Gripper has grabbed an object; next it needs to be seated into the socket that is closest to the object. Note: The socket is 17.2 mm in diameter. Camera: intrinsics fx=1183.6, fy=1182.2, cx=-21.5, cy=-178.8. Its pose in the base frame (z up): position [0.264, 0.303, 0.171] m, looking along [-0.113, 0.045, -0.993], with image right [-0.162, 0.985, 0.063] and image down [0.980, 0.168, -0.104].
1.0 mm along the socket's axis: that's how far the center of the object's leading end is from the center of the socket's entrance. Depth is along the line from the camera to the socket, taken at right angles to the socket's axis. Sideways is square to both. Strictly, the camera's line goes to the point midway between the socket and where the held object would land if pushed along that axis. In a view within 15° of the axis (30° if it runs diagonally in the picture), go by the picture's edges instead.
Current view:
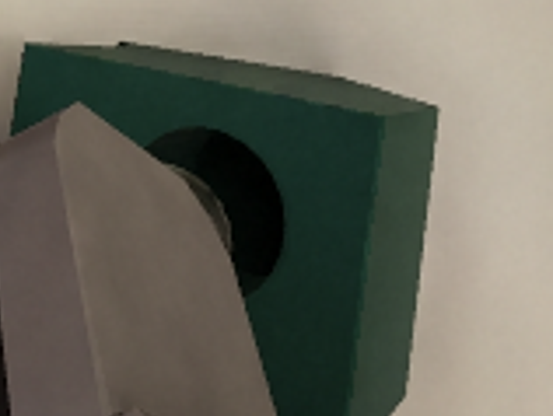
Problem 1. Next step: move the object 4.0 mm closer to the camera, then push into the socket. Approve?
No. Swing the object's back end 5.3° up in the image, pivoting on its leading end. Then make that move, and push it straight in.
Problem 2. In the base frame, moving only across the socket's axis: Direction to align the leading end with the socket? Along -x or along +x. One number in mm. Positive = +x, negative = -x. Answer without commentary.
-2.7
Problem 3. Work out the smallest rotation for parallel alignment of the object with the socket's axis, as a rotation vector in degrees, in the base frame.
[4, -3, -2]
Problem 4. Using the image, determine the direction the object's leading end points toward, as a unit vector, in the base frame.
[-0.07, 0.49, -0.87]
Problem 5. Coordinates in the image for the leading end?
[163, 235]
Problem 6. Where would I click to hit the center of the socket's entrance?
[200, 215]
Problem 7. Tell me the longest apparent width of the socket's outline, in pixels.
184
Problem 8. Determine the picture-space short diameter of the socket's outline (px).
160
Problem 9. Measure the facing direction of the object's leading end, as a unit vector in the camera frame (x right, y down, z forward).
[0.44, 0.11, 0.89]
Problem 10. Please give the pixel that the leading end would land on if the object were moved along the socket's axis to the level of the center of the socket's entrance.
[167, 234]
